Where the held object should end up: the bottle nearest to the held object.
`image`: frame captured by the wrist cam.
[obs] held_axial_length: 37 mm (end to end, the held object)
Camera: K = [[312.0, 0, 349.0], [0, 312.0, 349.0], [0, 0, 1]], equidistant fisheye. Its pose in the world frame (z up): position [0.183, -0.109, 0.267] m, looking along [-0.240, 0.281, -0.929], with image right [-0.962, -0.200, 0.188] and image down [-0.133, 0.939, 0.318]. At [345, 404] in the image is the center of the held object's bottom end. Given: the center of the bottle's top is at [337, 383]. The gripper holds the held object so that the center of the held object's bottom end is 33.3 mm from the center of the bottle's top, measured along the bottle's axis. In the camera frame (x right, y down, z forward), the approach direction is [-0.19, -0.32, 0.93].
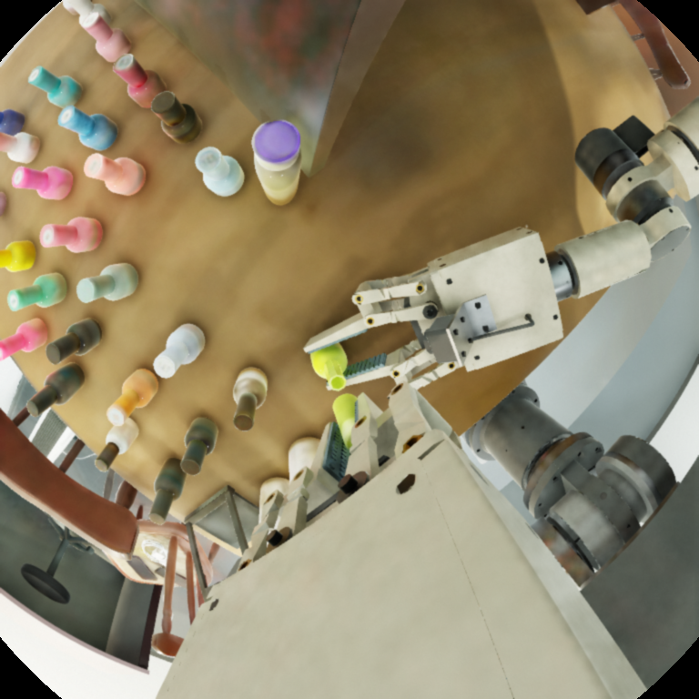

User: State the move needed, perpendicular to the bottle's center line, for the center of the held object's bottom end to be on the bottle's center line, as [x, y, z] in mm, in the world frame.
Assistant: [-0.1, 0.3, 0.0]

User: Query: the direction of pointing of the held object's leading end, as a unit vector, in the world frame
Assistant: [0.05, -0.04, -1.00]

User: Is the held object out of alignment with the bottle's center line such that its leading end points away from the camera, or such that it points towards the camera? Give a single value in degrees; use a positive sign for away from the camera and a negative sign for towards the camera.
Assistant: -3
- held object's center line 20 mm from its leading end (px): [353, 422]
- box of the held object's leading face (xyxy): [332, 393, 358, 416]
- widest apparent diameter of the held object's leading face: 27 px
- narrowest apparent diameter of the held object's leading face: 22 px
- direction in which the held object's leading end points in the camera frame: [-0.23, -0.36, 0.90]
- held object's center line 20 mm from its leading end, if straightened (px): [352, 421]
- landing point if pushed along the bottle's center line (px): [337, 382]
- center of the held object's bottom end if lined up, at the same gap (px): [345, 405]
